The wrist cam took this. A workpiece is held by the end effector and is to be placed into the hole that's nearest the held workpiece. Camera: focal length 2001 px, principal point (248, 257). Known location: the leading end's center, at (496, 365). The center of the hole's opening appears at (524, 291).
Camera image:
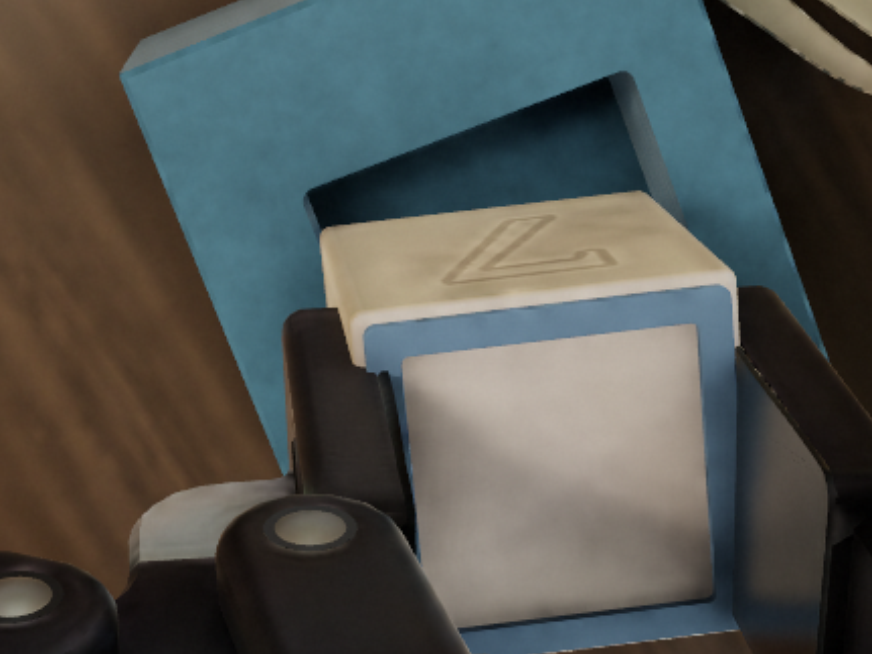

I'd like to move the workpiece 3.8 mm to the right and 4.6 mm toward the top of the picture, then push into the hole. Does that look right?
No. Swing the workpiece's rear end 3° to the left and 3° toward the top of the picture, pivoting on its leading end. Turn it 15° anticlockwise, as seen from its rear end. Then make that move, and slide it straight in.
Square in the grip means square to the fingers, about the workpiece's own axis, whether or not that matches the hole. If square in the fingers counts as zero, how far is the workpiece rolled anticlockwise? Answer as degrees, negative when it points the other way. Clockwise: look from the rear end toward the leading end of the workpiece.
4
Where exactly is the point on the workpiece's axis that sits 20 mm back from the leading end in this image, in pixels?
(539, 437)
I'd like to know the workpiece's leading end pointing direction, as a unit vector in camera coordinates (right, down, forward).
[-0.06, -0.24, 0.97]
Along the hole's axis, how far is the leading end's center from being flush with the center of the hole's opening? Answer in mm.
Unclear from nearly end-on: probably 0 to 20 mm. A look from the side would help.
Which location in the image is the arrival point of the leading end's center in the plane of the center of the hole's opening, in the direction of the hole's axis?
(483, 338)
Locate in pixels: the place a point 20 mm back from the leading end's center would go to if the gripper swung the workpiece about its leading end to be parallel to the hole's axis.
(525, 425)
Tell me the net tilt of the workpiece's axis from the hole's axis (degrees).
4
